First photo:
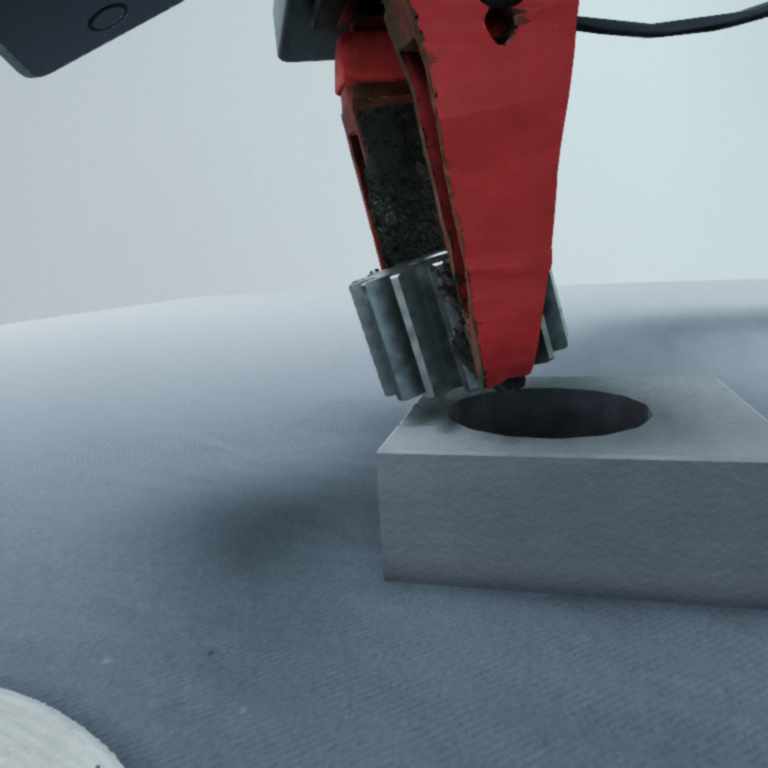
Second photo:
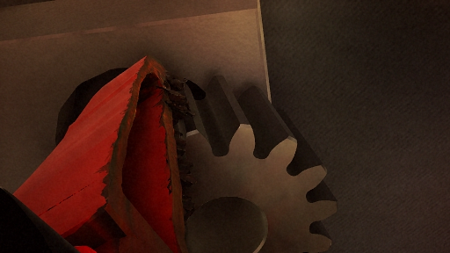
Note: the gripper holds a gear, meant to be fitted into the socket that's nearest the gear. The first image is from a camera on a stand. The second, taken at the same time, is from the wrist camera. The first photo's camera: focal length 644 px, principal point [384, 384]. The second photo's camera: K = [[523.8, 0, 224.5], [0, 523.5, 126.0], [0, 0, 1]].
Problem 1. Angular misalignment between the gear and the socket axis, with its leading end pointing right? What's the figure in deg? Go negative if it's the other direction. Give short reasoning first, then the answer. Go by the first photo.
Leading end at [474, 364]
20 mm back along its center line: [448, 278]
If it were straight, that would be at [471, 273]
The difference has a component of 22.6 px left
At about 4.65 px/mm, that's 22.6 / 4.65 = 4.9 mm
Its tail end leans asin(4.9 / 20) = 14° that way, so its leading end points right
Answer: 14
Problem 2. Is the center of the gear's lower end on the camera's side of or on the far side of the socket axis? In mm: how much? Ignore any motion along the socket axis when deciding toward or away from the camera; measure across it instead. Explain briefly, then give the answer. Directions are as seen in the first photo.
The first photo: leading end at [474, 364], socket at [545, 409]
The second photo: leading end at [204, 165], socket at [145, 148]
Let g be the gap along the axis, d the offset away from the first photo's camera, and s the offset to the right in the first photo
s ≈ -15.4 mm
In the first photo it looks 9.9 mm out along the axis: 0.97 g + 0.25 d + 0.01 s = 9.9
In the second photo it looks -0.1 mm out along the axis: 0.58 g + 0.7 d + 0.41 s = -0.1
Solving: g = 10.3 mm, d = 0.4 mm
Answer: 0.4 mm to the far side
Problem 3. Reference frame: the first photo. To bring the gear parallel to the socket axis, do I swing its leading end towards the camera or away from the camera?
Towards
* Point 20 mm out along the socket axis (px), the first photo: [545, 319]
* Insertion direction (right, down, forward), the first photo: [0.06, 0.98, 0.21]
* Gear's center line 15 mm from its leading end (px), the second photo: [215, 202]
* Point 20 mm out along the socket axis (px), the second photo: [129, 202]
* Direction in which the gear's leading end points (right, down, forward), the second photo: [-0.18, -0.41, 0.89]
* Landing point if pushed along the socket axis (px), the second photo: [207, 139]
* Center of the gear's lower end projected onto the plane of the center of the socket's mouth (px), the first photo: [475, 409]
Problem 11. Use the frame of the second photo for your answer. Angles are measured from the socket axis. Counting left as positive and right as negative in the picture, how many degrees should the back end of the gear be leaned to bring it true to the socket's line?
11°
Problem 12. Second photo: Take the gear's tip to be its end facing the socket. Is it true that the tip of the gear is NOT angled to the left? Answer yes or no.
no
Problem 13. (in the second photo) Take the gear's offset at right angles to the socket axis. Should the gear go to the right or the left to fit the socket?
It should go to the left.
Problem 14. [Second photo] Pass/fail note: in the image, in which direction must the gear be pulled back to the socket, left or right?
Left
